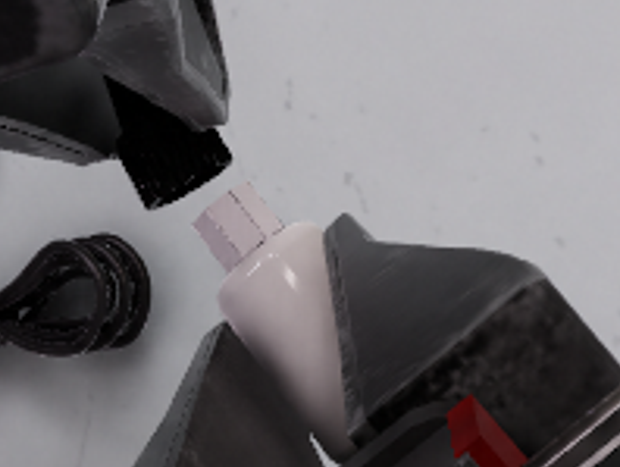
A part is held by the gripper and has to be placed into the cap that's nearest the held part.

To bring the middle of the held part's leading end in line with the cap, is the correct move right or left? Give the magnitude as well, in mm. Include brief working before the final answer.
Leading end at [221, 204], cap at [191, 185]
Gap along the axis ≈ 5.1 mm
Pushed straight in, it lands at [205, 177]
Its miss has a component of 16.9 px right
Scale that way ≈ 6.36 px/mm
Offset = 16.9 / 6.36 = 2.7 mm
Final answer: Left, 2.7 mm

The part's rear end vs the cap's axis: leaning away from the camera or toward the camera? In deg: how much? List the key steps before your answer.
If it were straight, the part would be seen about 84° from end-on
It's seen about 79° from end-on
Its rear end leans 84 - 79 = 5° toward the camera, so its leading end points away from the camera
Final answer: Toward, 5°

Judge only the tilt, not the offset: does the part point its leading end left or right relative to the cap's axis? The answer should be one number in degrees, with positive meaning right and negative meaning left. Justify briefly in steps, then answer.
Leading end at [221, 204]
20 mm back along its center line: [300, 307]
If it were straight, that would be at [285, 318]
The difference has a component of 18.0 px right
At about 6.58 px/mm, that's 18.0 / 6.58 = 2.7 mm
Its rear end leans asin(2.7 / 20) = 8° that way, so its leading end points left
Final answer: -8

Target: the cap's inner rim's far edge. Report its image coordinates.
[194, 190]

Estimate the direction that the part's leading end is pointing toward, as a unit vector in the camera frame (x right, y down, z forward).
[-0.62, -0.72, 0.30]
